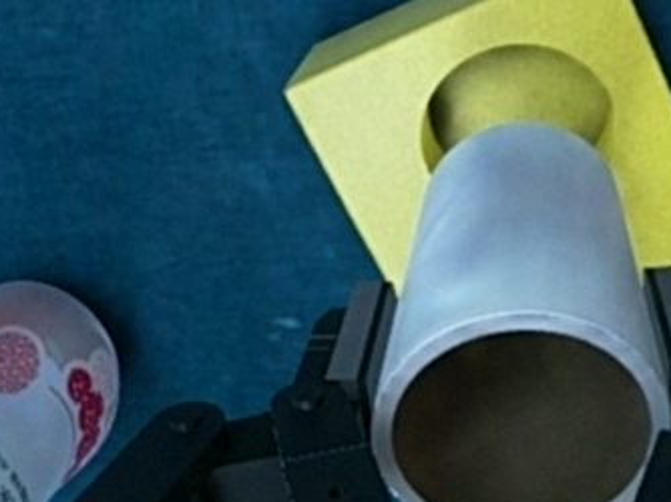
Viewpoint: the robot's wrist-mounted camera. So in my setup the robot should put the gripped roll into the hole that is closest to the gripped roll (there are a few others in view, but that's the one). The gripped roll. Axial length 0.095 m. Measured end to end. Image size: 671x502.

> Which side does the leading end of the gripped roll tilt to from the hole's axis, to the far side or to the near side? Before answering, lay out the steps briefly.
If it were straight, the gripped roll would be seen about 24° from end-on
It's seen about 22° from end-on
Its rear end leans 24 - 22 = 2° to the near side, so its leading end points to the far side
Final answer: Far side

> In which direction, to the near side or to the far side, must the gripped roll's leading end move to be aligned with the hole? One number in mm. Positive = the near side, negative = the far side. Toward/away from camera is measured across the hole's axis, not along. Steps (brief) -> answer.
Leading end at (520, 212), hole at (518, 135)
Gap along the axis ≈ 29.9 mm
Pushed straight in, it lands at (520, 165)
Its miss has a component of 30.3 px to the far side
Scale that way ≈ 3.53 px/mm
Offset = 30.3 / 3.53 = 8.6 mm
Final answer: 8.6

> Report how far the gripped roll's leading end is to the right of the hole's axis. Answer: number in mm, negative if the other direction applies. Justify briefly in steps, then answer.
Leading end at (520, 212), hole at (518, 135)
Gap along the axis ≈ 29.9 mm
Pushed straight in, it lands at (520, 165)
Its miss has a component of 1.8 px right
Scale that way ≈ 3.78 px/mm
Offset = 1.8 / 3.78 = 0.5 mm
Final answer: 0.5

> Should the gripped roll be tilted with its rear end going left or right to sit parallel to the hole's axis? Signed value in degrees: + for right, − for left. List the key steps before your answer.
Leading end at (520, 212)
50 mm back along its center line: (520, 308)
If it were straight, that would be at (521, 317)
The difference has a component of 0.6 px left
At about 5.13 px/mm, that's 0.6 / 5.13 = 0.1 mm
Its rear end leans asin(0.1 / 50) = 0° that way
Final answer: 0
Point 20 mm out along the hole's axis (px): (518, 163)
